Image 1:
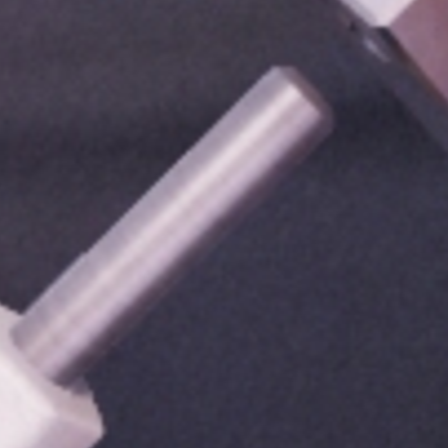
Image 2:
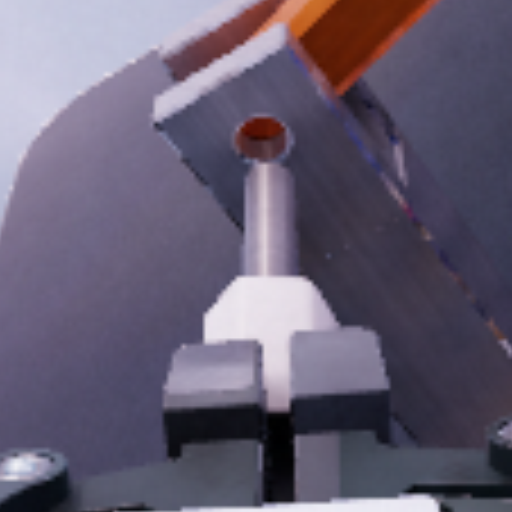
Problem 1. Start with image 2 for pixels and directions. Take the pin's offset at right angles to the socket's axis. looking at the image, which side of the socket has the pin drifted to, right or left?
right
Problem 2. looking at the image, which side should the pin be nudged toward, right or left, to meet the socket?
left
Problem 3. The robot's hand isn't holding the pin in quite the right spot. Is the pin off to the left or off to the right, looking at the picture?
It's off to the right.
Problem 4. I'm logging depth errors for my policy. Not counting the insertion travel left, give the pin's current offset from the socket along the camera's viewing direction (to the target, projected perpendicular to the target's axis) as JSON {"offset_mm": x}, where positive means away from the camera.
{"offset_mm": 2.5}
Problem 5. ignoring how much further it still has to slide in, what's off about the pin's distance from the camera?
it's too far
